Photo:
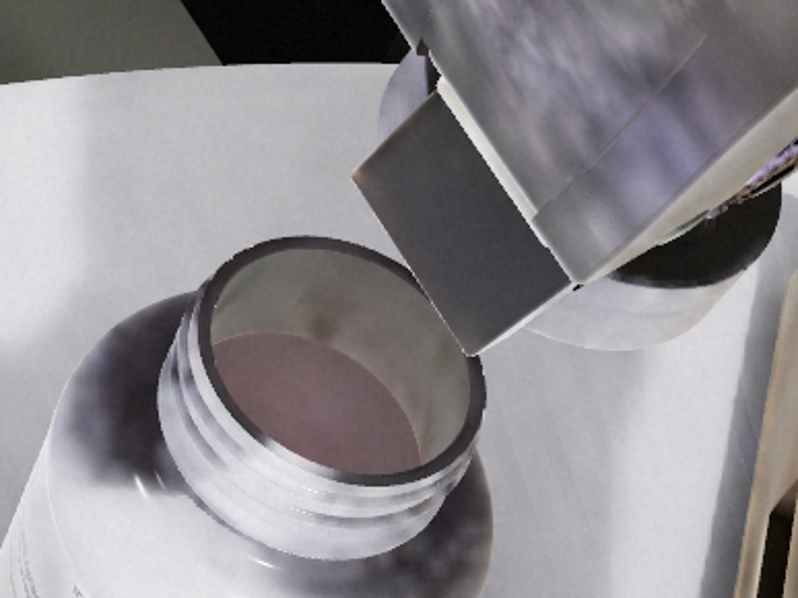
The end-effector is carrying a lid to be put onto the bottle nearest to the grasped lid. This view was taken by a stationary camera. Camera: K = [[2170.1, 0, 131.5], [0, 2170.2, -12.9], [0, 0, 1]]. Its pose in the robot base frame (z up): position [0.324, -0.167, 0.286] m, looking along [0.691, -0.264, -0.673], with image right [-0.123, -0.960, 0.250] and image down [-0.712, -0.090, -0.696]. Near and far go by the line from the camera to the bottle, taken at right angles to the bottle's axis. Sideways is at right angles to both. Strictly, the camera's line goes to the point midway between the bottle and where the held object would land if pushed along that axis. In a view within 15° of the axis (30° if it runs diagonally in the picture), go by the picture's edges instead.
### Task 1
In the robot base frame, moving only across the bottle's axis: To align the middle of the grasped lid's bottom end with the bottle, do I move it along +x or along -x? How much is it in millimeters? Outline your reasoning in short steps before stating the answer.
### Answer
Move right ≈ -10.5 mm, along [-0.58, -0.81, 0.00]
Move farther from the camera ≈ -3.4 mm, along [0.81, -0.58, 0.00]
x: -10.5 × -0.58 + -3.4 × 0.81 = 3.3 mm
Answer: 3.3 mm +x

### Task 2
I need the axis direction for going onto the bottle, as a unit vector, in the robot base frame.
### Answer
[0.00, 0.00, -1.00]

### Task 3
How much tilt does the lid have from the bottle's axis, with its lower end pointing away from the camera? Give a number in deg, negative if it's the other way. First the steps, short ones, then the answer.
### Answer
If it were straight, the lid would be seen about 48° from end-on
It's seen about 46° from end-on
Its back end leans 48 - 46 = 2° closer to the camera, so its lower end points farther from the camera
Answer: 2

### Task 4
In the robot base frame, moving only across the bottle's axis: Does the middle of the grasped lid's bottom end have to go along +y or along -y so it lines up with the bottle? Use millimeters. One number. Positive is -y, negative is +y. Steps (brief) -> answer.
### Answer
Move right ≈ -10.5 mm, along [-0.58, -0.81, 0.00]
Move farther from the camera ≈ -3.4 mm, along [0.81, -0.58, 0.00]
y: -10.5 × -0.81 + -3.4 × -0.58 = 10.5 mm
Answer: -10.5

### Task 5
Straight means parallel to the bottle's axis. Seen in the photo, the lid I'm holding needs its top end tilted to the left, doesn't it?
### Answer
Yes

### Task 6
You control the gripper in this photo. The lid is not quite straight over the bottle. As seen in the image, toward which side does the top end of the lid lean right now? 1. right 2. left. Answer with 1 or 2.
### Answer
1

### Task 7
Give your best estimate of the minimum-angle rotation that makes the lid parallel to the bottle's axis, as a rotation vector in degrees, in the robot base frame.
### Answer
[-3, 6, 0]

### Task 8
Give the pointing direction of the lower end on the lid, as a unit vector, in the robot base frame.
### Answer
[0.10, 0.06, -0.99]

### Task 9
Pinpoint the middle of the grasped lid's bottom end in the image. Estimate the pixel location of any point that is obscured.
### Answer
(555, 180)

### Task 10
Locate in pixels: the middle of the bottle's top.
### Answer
(342, 355)

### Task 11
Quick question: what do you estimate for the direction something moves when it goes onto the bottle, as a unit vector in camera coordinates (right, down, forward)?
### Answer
[-0.25, 0.70, 0.67]

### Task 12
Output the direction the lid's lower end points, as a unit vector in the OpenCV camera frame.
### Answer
[-0.32, 0.62, 0.72]

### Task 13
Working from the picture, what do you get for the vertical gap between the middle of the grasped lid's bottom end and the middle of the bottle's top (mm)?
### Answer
36.4

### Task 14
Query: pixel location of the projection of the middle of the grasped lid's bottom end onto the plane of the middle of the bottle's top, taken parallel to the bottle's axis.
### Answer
(434, 383)

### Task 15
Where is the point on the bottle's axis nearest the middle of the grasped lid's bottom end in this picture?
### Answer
(454, 149)
